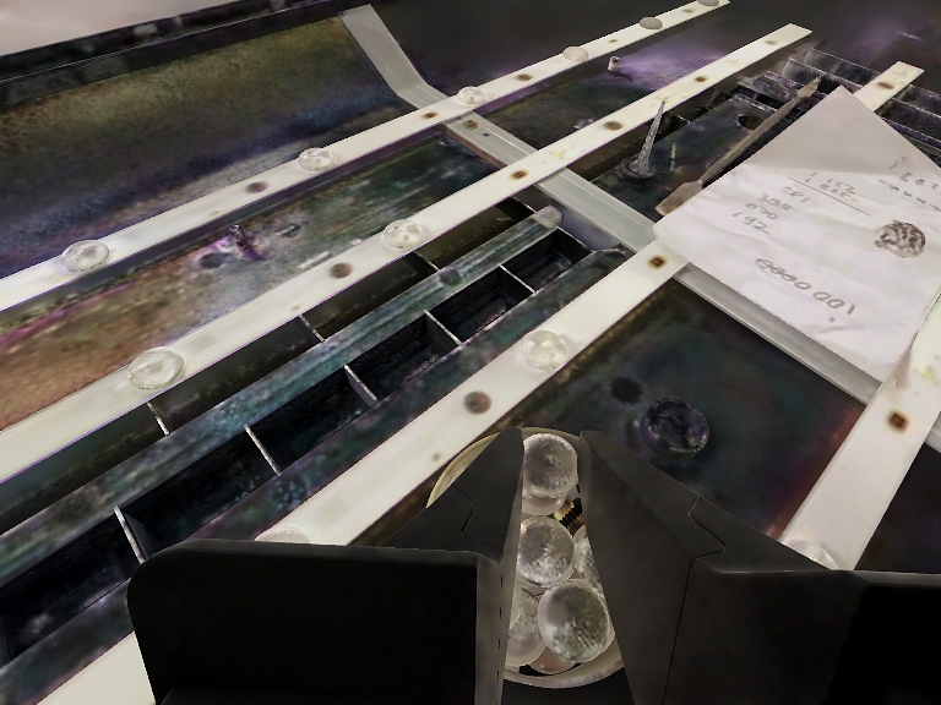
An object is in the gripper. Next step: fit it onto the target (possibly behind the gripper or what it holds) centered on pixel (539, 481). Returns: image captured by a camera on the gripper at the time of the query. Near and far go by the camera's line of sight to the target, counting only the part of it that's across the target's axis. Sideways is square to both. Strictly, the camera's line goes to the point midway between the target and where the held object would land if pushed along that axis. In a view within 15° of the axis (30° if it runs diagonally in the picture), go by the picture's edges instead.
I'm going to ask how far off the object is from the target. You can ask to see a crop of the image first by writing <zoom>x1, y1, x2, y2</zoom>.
<zoom>480, 410, 610, 540</zoom>
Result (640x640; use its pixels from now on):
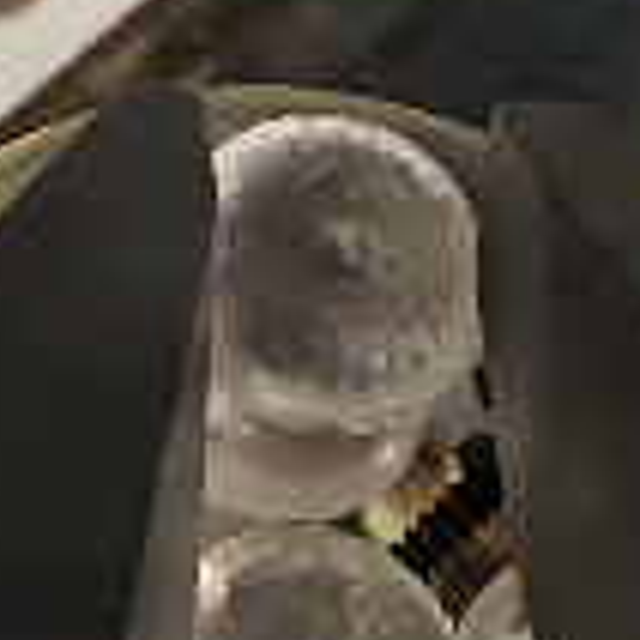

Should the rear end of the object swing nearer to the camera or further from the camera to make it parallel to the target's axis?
further

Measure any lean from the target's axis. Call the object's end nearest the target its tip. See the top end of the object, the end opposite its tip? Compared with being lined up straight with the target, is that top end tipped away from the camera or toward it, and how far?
Toward the camera, 6 degrees.

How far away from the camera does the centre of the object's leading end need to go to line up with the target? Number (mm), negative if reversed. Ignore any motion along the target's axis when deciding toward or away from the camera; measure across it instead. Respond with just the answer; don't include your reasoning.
-0.1
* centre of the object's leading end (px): [324, 275]
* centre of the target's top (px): [290, 352]
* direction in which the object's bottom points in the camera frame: [0.01, 0.50, 0.86]
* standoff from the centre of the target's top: 10.3 mm
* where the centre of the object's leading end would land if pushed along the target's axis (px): [291, 351]
